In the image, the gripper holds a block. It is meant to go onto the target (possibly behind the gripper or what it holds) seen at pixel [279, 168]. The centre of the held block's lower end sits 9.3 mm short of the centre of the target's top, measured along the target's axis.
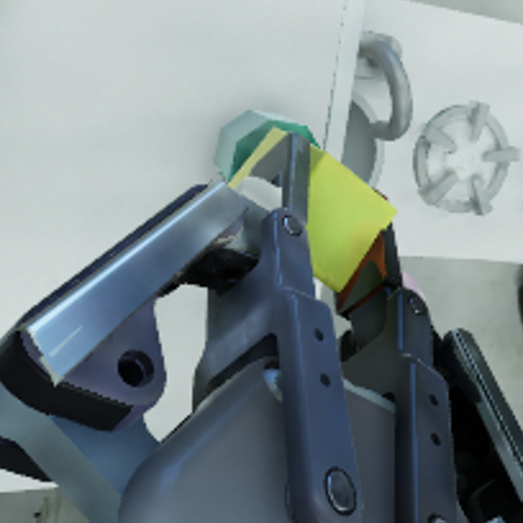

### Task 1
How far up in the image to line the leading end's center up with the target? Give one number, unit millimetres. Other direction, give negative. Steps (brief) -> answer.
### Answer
Leading end at [278, 181], target at [279, 168]
Gap along the axis ≈ 9.3 mm
Pushed straight on, it lands at [272, 176]
Its miss has a component of 6.7 px down in the image
Scale that way ≈ 2.54 px/mm
Offset = 6.7 / 2.54 = 2.6 mm
Answer: 2.6
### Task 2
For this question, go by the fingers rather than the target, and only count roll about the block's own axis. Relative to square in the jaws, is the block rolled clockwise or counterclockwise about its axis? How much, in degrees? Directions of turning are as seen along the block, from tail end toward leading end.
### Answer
clockwise, 5°
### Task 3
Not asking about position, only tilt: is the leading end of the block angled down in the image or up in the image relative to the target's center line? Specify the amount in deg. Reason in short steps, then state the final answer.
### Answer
Leading end at [278, 181]
50 mm back along its center line: [322, 215]
If it were straight, that would be at [321, 215]
The difference has a component of 0.3 px up in the image
At about 3.29 px/mm, that's 0.3 / 3.29 = 0.1 mm
Its tail end leans asin(0.1 / 50) = 0° that way
Answer: 0°
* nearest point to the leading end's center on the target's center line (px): [285, 173]
